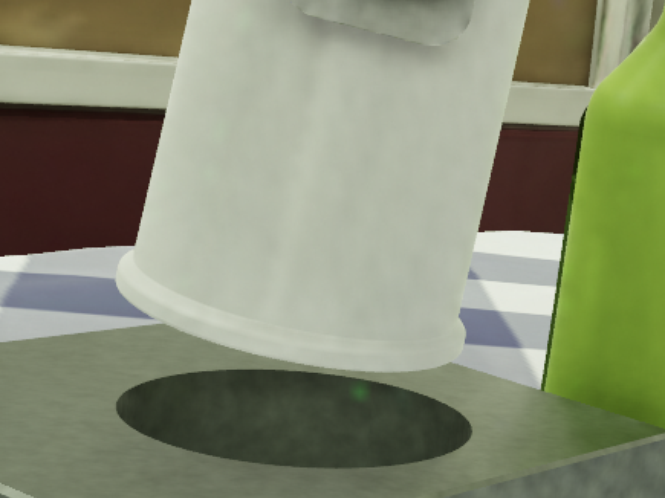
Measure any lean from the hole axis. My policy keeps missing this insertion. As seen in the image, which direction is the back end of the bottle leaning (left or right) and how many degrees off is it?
Right, 7 degrees
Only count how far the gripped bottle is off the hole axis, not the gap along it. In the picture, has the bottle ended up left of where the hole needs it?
Yes
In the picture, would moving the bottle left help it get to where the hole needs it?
No
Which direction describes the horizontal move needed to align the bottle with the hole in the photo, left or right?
Right
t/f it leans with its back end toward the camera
true
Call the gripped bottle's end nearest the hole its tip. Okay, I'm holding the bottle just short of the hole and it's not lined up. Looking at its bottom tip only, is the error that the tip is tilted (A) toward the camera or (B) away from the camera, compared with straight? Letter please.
B
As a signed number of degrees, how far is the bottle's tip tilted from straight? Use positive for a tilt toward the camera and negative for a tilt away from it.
-3°
